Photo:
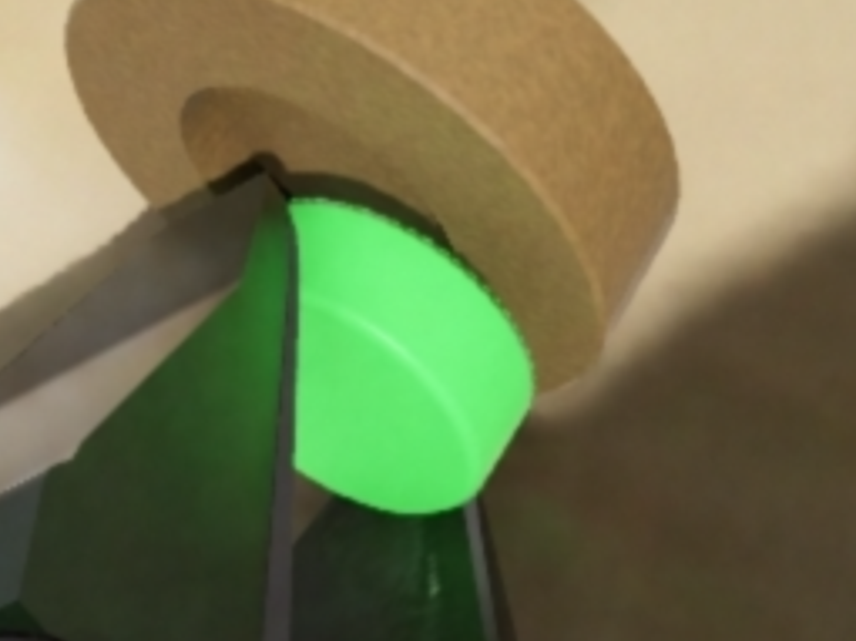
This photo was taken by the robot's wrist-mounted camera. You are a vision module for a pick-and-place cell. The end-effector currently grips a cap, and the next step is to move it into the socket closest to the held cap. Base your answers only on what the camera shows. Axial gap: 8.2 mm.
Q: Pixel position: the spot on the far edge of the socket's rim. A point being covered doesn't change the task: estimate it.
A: (281, 255)

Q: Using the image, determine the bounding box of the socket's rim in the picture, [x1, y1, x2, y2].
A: [180, 85, 456, 305]

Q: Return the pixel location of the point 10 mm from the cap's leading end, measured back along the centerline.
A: (335, 392)

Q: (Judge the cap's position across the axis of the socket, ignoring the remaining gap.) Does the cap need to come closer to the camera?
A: No.

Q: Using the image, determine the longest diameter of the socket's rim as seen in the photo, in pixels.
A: 325 px

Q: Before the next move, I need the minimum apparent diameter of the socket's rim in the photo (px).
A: 138 px

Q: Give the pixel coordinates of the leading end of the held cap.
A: (384, 320)

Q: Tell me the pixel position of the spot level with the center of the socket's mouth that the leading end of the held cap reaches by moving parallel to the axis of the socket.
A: (423, 259)

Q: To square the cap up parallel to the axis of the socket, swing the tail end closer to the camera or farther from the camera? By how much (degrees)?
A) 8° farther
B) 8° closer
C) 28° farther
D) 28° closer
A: A

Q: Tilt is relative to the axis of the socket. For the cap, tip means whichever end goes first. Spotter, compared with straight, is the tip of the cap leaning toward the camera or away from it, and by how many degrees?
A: Away from the camera, 8°

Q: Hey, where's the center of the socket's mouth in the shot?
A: (312, 199)
